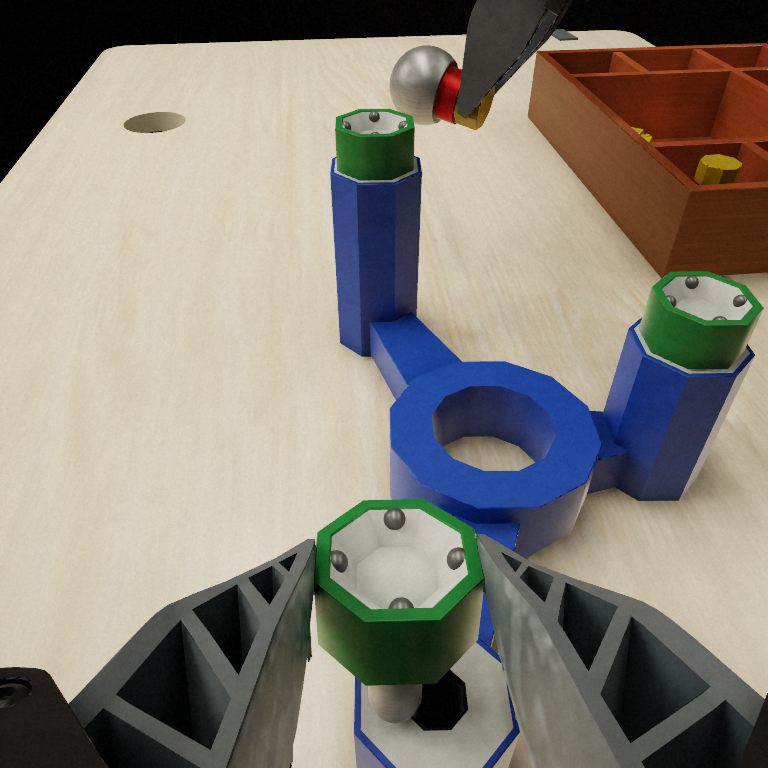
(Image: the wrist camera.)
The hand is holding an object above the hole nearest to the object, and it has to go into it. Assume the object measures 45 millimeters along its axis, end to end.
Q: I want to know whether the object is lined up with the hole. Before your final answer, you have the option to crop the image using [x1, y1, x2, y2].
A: [240, 498, 510, 768]
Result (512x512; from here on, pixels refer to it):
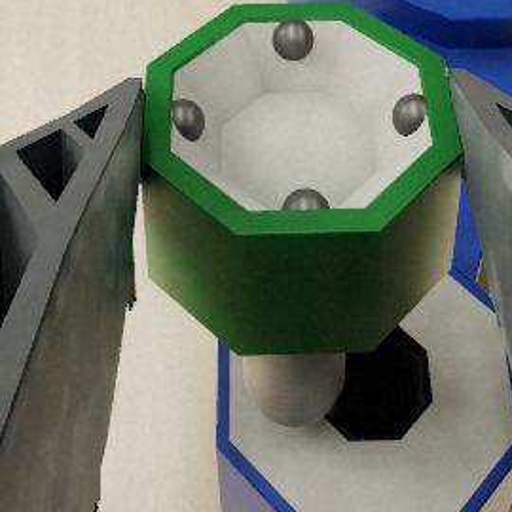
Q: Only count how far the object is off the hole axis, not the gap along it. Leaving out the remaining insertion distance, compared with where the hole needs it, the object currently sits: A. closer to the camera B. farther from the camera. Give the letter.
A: A
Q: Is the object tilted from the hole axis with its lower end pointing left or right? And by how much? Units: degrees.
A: Right, 1°
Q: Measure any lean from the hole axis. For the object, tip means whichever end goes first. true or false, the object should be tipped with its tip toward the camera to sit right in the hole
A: false
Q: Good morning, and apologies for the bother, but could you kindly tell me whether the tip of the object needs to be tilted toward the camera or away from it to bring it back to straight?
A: Away
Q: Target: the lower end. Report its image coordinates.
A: (293, 388)
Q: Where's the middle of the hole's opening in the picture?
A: (369, 377)
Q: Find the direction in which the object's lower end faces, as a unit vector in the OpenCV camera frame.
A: [0.00, 0.86, 0.51]
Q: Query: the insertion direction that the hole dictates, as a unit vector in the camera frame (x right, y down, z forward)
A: [0.00, 0.75, 0.66]
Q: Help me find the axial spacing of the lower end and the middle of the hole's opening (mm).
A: 3 mm
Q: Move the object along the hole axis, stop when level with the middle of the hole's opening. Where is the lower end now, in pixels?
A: (293, 399)
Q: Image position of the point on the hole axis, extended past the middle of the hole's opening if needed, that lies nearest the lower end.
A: (370, 365)
